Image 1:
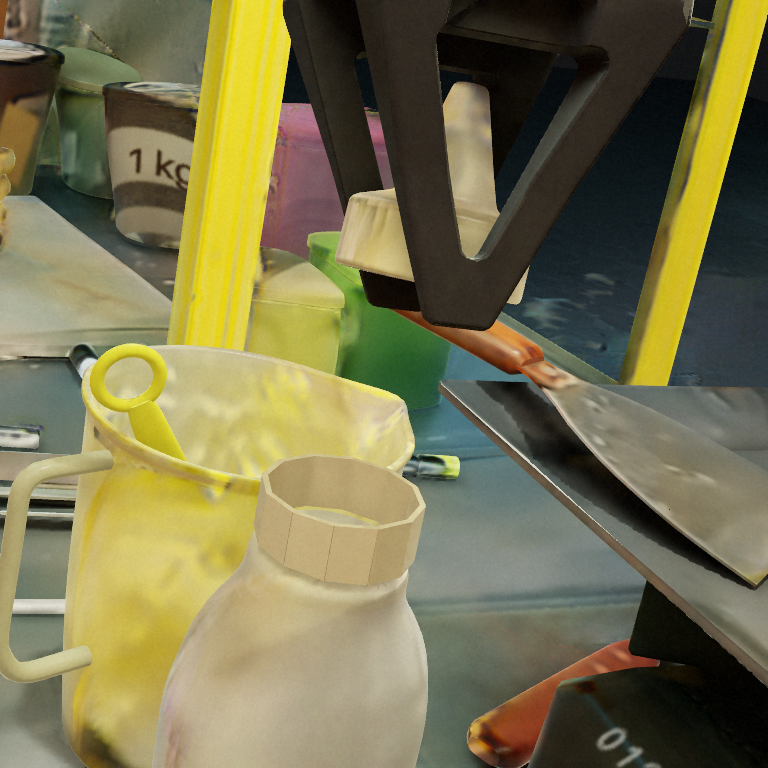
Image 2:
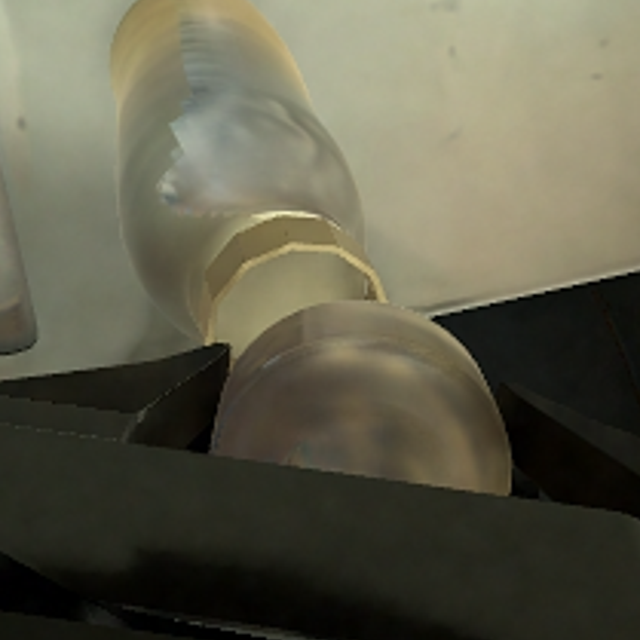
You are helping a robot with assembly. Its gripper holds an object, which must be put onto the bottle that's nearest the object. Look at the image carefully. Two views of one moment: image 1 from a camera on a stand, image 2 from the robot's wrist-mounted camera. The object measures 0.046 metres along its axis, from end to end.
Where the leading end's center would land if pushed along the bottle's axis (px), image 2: (296, 280)
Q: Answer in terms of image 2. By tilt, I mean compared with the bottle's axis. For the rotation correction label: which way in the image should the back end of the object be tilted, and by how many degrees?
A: Right, 12°
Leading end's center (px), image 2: (355, 423)
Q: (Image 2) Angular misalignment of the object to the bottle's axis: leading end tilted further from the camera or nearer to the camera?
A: Further
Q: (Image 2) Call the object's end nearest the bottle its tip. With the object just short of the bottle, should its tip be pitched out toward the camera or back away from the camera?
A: Out toward the camera
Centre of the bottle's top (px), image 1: (344, 489)
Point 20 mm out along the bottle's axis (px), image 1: (358, 412)
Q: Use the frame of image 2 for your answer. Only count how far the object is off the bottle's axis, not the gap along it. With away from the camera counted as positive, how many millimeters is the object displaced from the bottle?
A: -10.9 mm
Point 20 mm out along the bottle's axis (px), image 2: (320, 381)
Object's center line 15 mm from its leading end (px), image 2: (353, 472)
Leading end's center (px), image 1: (426, 287)
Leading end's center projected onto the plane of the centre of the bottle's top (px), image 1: (387, 488)
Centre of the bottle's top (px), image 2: (300, 329)
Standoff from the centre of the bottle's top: 50.9 mm
